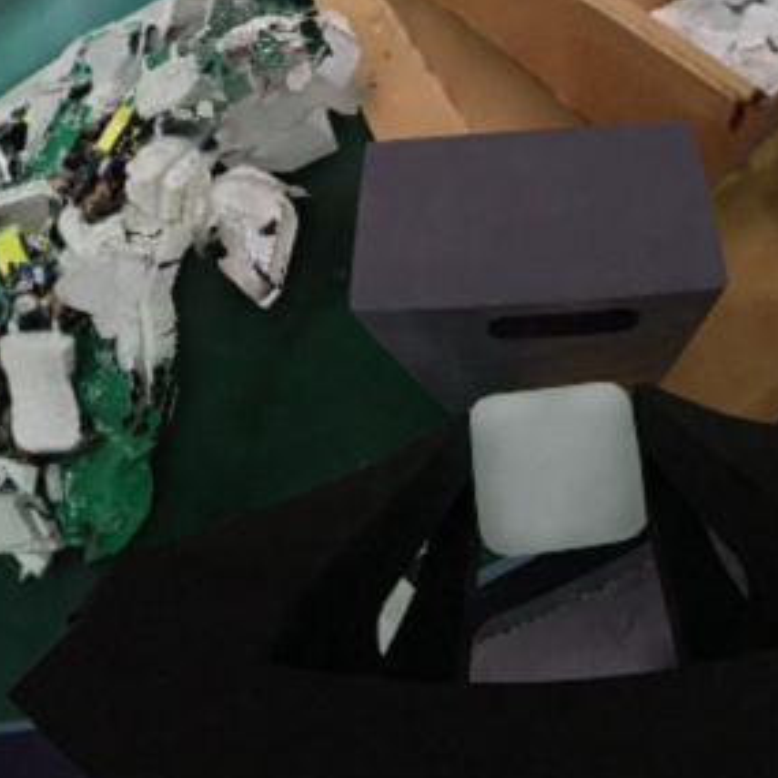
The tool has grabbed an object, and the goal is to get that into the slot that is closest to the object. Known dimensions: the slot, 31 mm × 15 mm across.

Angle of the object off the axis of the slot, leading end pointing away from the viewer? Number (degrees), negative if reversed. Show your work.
If it were straight, the object would be seen about 78° from end-on
It's seen about 81° from end-on
Its tail end leans 81 - 78 = 3° away from the viewer, so its leading end points toward the viewer
Answer: -3
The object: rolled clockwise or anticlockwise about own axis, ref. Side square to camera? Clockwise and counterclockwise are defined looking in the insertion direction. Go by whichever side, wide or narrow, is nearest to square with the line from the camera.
clockwise
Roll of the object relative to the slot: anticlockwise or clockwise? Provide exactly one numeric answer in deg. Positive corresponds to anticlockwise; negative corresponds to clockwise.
-4
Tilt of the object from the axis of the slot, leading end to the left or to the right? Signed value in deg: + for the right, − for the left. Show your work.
Leading end at (546, 390)
30 mm back along its center line: (567, 548)
If it were straight, that would be at (555, 549)
The difference has a component of 12.1 px to the right
At about 5.68 px/mm, that's 12.1 / 5.68 = 2.1 mm
Its tail end leans asin(2.1 / 30) = 4° that way, so its leading end points to the left
Answer: -4
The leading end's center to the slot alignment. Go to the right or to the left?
right
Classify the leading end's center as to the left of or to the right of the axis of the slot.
left
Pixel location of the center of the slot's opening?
(564, 325)
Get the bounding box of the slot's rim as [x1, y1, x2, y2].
[485, 309, 642, 339]
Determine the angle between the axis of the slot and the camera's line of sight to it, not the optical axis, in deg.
72°
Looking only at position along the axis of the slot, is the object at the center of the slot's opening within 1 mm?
no
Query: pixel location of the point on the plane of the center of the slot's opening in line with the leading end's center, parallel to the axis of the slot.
(542, 322)
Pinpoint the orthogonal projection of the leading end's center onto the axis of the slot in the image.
(569, 392)
